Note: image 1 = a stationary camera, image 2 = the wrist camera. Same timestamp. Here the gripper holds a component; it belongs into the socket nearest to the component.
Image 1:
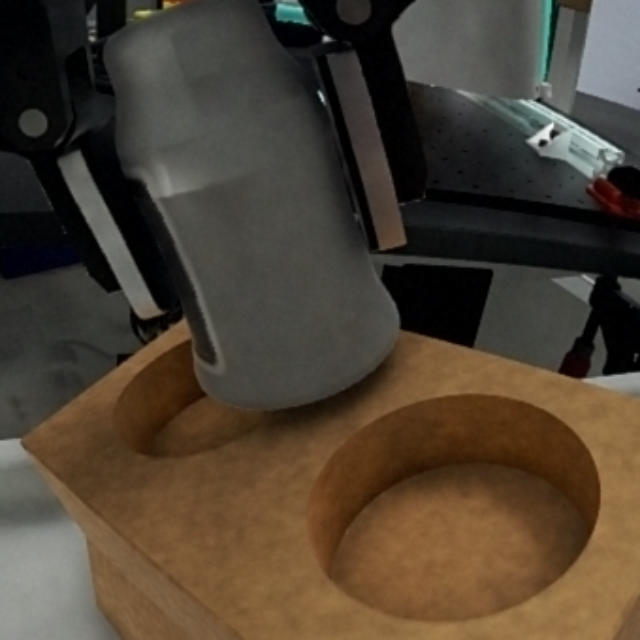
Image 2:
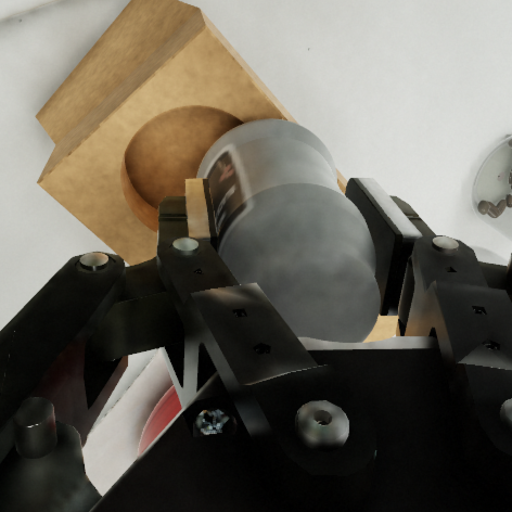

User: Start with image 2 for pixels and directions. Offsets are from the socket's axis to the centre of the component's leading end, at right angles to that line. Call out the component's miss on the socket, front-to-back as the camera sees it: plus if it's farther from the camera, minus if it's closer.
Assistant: +6 mm

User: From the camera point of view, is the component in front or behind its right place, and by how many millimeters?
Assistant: Behind, 6 mm

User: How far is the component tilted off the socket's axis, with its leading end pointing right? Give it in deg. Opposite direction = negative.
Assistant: -0.7

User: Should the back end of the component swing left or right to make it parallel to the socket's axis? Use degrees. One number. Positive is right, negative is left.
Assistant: -0.7
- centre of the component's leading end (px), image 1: (297, 343)
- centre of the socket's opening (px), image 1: (207, 383)
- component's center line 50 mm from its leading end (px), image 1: (215, 116)
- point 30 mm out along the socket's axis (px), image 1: (153, 267)
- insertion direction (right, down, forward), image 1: [0.36, 0.76, 0.54]
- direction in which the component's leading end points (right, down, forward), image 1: [0.35, 0.77, 0.53]
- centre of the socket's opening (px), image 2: (194, 177)
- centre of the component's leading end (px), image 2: (265, 186)
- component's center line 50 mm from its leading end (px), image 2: (297, 268)
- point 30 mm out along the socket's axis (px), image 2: (198, 219)
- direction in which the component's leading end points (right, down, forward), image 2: [-0.06, -0.44, 0.89]
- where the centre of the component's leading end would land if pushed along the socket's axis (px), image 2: (263, 180)
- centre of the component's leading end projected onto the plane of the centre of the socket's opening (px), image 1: (303, 360)
